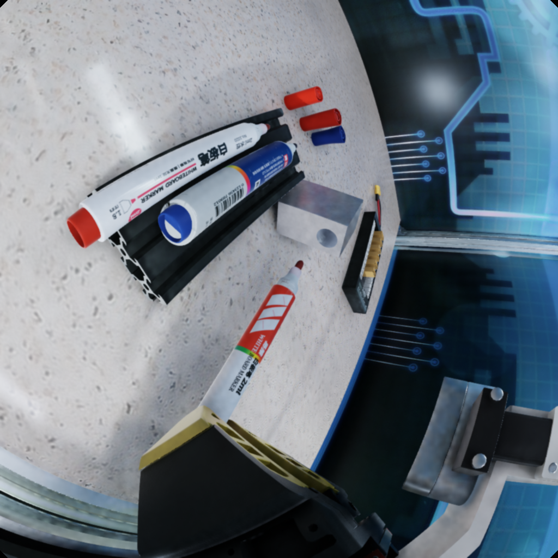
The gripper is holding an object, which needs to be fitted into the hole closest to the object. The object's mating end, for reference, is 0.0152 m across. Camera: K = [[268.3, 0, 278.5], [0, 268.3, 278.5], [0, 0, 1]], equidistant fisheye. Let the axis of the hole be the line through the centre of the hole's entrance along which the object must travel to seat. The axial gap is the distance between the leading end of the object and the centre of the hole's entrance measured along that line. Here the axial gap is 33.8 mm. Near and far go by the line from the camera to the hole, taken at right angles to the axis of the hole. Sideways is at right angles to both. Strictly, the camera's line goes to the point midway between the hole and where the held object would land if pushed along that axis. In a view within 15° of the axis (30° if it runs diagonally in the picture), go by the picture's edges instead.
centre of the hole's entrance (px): (326, 238)
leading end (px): (301, 260)
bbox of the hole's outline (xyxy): [316, 228, 337, 247]
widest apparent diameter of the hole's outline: 22 px
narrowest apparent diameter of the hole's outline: 17 px
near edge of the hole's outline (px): (331, 231)
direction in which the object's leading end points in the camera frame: [0.45, -0.74, 0.50]
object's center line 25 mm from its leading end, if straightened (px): (283, 286)
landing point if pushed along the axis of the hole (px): (321, 233)
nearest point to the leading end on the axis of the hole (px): (307, 266)
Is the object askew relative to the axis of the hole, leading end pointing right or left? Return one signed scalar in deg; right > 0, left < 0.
-5
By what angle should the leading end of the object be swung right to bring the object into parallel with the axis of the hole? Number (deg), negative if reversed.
5
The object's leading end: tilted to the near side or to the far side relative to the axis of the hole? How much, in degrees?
7 degrees to the near side
